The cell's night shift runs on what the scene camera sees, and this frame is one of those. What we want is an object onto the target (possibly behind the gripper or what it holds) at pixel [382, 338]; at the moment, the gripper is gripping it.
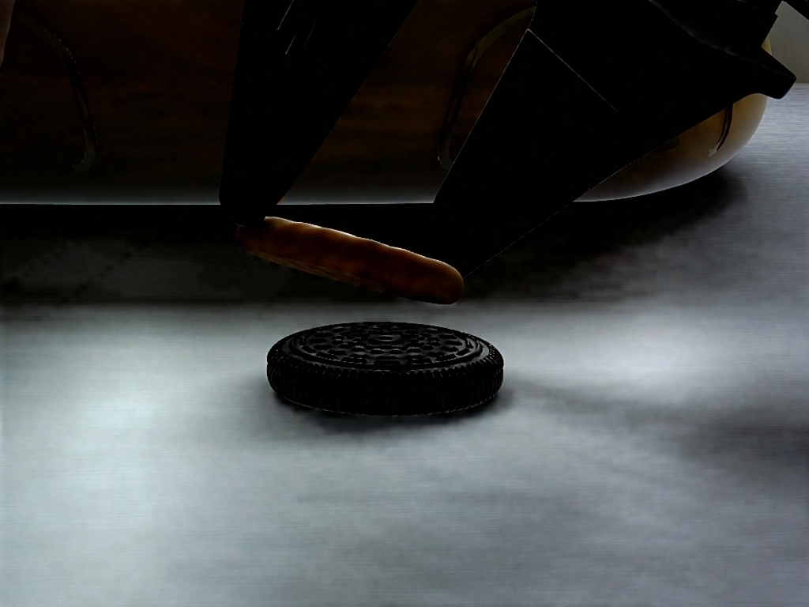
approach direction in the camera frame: [-0.02, 0.98, 0.22]
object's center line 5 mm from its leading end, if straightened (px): (347, 252)
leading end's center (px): (346, 278)
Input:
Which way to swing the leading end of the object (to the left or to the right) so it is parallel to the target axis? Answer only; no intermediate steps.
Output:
right
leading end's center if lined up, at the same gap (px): (383, 290)
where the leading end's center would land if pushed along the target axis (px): (346, 325)
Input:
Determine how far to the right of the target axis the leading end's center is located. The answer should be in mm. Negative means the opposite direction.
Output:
-6.9
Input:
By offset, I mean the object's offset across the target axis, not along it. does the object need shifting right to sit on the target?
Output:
yes
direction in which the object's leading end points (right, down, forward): [-0.26, 0.97, -0.05]
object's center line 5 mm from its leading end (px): (353, 252)
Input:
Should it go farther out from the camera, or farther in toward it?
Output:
Farther in toward the camera, 10.5 mm.
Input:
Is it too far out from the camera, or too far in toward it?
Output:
Too far out from the camera, 10.5 mm.
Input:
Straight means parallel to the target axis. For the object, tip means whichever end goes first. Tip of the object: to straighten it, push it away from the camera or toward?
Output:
Away
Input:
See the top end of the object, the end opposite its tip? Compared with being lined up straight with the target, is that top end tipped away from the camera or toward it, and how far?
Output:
Away from the camera, 15.1 degrees.
